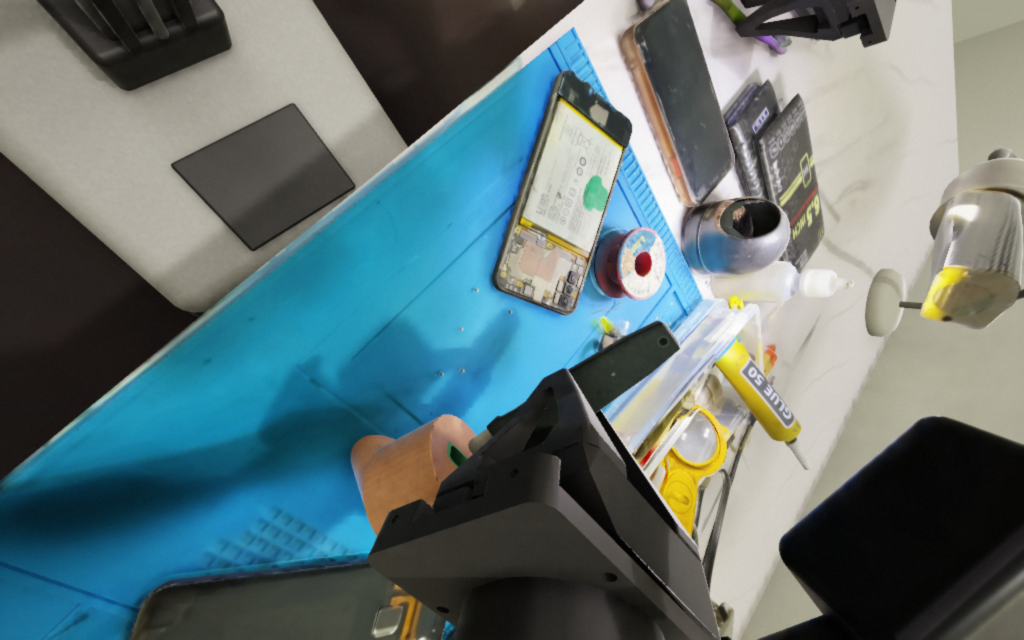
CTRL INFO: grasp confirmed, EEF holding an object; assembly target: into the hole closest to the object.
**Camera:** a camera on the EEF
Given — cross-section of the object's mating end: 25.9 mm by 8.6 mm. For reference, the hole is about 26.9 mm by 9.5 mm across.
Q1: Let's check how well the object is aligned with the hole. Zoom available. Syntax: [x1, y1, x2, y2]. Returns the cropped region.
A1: [400, 290, 670, 560]
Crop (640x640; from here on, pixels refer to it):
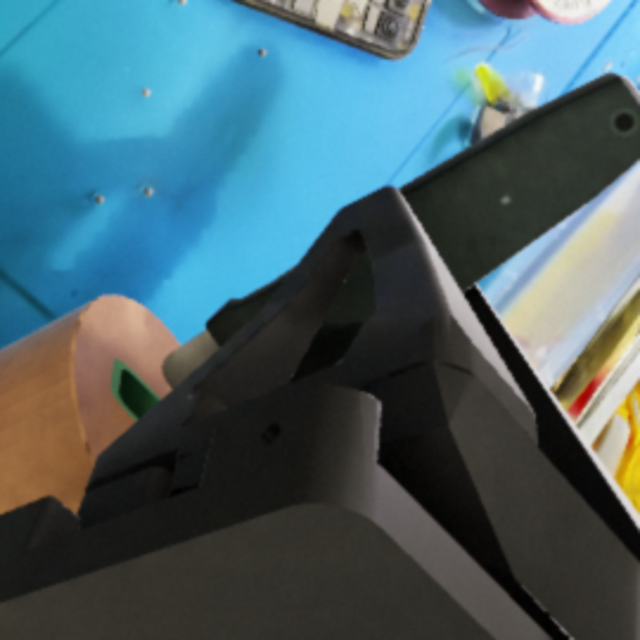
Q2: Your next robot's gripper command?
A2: Tilt the object's rear end 6° down in the image, pivoting on its leading end. Twist it 22° counterclockwise, as seen from its rear end. Shift the object 0.7 mm down in the image and 7.6 mm towards the camera. Then guide it straight in.
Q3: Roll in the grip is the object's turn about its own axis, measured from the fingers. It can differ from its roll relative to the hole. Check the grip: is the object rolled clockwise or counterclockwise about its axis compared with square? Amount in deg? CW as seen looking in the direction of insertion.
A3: clockwise, 16°
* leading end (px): [181, 401]
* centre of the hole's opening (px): [156, 417]
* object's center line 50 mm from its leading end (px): [360, 285]
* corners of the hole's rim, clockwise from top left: [122, 364], [191, 433], [190, 469], [117, 398]
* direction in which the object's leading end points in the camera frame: [-0.80, 0.57, 0.19]
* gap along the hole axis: 3.1 mm
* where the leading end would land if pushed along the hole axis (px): [170, 407]
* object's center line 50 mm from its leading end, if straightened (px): [372, 307]
